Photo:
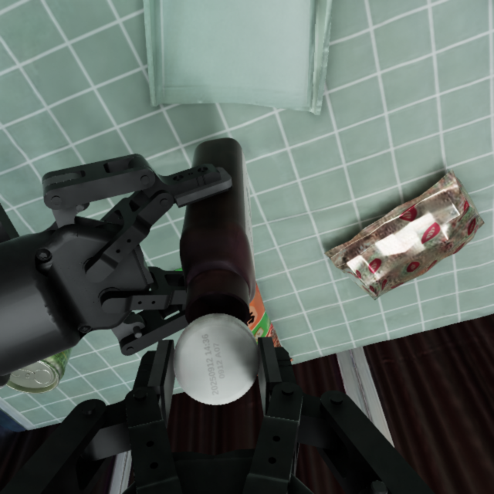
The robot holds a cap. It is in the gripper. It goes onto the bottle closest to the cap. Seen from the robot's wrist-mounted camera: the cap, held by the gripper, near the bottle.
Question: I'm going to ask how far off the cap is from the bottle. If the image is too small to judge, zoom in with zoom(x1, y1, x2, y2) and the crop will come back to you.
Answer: zoom(130, 250, 290, 410)
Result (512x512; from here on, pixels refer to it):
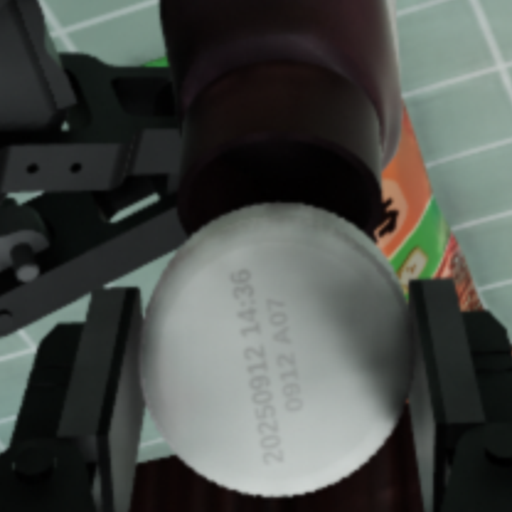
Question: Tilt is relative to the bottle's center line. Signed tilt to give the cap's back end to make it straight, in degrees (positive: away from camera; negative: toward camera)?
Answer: +38.6°
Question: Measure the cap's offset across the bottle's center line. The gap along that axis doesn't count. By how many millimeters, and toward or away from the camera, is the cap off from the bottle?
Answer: 5.2 mm away from the camera.
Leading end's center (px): (279, 334)
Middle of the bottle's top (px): (279, 207)
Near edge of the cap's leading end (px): (283, 201)
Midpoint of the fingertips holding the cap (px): (275, 353)
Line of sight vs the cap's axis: 13.0°
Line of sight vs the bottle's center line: 46.5°
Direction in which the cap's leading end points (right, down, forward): [-0.05, 0.02, 1.00]
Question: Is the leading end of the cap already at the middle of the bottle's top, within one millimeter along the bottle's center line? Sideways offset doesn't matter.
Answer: No
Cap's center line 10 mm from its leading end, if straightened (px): (278, 387)
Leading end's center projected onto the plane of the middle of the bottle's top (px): (281, 228)
